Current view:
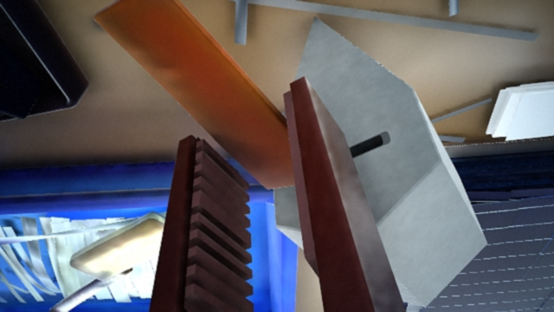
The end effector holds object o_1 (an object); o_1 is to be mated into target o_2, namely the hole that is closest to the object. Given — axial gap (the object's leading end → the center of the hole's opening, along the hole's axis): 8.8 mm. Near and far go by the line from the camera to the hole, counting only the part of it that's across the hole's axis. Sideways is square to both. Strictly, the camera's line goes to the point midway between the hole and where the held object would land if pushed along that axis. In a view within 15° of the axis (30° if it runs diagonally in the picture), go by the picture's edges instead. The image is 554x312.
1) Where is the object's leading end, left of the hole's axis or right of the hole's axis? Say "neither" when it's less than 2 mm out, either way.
left
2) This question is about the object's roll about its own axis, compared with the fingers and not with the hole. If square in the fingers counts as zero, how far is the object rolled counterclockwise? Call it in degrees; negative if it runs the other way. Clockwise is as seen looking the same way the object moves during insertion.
-19
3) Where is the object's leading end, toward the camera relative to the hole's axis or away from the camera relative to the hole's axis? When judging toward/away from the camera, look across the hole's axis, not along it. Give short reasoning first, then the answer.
Leading end at (301, 182), hole at (343, 156)
Gap along the axis ≈ 8.8 mm
Pushed straight in, it lands at (316, 197)
Its miss has a component of 13.7 px toward the camera
Scale that way ≈ 2.53 px/mm
Offset = 13.7 / 2.53 = 5.4 mm
Answer: toward
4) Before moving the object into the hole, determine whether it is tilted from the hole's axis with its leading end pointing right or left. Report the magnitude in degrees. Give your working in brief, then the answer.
Leading end at (301, 182)
50 mm back along its center line: (177, 54)
If it were straight, that would be at (178, 55)
The difference has a component of 0.2 px right
At about 4.93 px/mm, that's 0.2 / 4.93 = 0.0 mm
Its back end leans asin(0.0 / 50) = 0° that way
Answer: 0°
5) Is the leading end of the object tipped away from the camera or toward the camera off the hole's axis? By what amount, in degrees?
toward, 1°
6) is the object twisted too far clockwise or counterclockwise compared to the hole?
clockwise
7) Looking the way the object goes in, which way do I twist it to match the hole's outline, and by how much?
Counterclockwise, 17°
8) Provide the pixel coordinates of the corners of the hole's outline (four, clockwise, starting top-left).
(306, 166), (380, 134), (383, 144), (308, 176)
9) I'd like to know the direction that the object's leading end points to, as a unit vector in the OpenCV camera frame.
[0.54, 0.55, 0.64]
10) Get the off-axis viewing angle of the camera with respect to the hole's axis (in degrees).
44°
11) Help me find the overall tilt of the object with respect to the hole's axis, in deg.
1°
